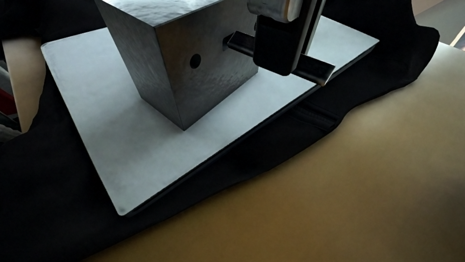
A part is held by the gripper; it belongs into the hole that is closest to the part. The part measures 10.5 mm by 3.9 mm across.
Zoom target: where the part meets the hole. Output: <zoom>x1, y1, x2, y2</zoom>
<zoom>200, 0, 300, 100</zoom>
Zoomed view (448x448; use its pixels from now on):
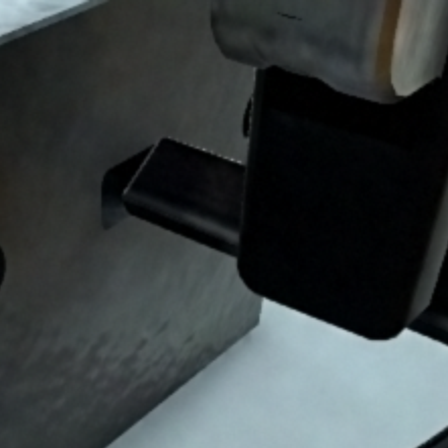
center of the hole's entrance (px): (136, 183)
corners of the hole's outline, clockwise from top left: (101, 173), (172, 134), (168, 192), (101, 233)
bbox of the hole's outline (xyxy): [101, 134, 172, 233]
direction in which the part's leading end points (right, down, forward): [-0.78, -0.49, 0.39]
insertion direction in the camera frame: [-0.78, -0.52, 0.36]
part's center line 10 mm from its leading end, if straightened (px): (204, 201)
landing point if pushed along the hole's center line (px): (132, 169)
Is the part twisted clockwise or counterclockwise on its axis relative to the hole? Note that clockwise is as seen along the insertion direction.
counterclockwise
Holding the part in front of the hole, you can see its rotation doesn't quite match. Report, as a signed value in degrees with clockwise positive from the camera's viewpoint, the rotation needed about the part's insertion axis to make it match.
+29 degrees
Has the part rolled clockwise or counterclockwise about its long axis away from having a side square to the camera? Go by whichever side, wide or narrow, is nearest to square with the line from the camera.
clockwise
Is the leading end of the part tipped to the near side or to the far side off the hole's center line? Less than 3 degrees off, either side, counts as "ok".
ok
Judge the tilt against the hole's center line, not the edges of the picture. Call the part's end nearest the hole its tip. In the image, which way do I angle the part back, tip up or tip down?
Tip up
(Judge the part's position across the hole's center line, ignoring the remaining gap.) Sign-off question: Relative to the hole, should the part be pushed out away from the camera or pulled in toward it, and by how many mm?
Out away from the camera, 2.2 mm
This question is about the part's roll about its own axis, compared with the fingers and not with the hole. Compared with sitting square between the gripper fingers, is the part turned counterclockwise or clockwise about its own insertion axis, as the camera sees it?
Counterclockwise
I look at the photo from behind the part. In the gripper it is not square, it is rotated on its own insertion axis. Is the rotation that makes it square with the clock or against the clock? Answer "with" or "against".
with
